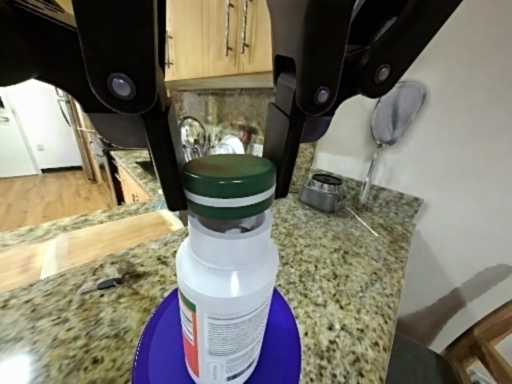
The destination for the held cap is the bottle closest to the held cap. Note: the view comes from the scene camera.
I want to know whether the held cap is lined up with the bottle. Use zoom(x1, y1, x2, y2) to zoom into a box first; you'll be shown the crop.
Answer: zoom(150, 120, 330, 300)
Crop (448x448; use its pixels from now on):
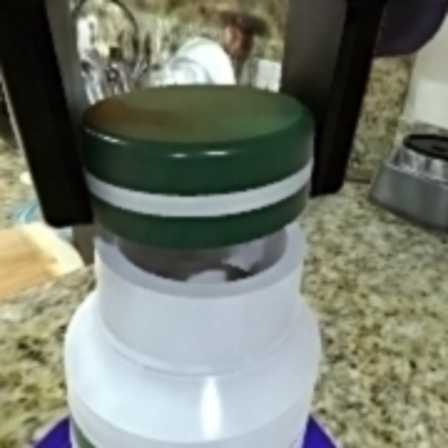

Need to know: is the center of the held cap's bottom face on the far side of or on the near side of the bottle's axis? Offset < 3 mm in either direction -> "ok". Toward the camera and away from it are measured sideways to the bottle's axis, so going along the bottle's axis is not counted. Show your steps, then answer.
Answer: Lower end at (202,188), bottle at (204,230)
Gap along the axis ≈ 7.6 mm
Pushed straight on, it lands at (200,225)
Its miss has a component of 4.8 px to the far side
Scale that way ≈ 2.76 px/mm
Offset = 4.8 / 2.76 = 1.7 mm
=> ok

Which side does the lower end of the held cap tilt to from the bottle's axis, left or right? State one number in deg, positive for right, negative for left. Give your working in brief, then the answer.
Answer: Lower end at (202,188)
10 mm back along its center line: (200,136)
If it were straight, that would be at (205,136)
The difference has a component of 5.0 px left
At about 5.93 px/mm, that's 5.0 / 5.93 = 0.8 mm
Its top leans asin(0.8 / 10) = 5° that way, so its lower end points right
=> +5
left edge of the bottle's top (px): (96,226)
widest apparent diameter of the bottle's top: 213 px
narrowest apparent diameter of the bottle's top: 110 px
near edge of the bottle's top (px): (200,298)
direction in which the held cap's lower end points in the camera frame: [-0.02, 0.91, 0.42]
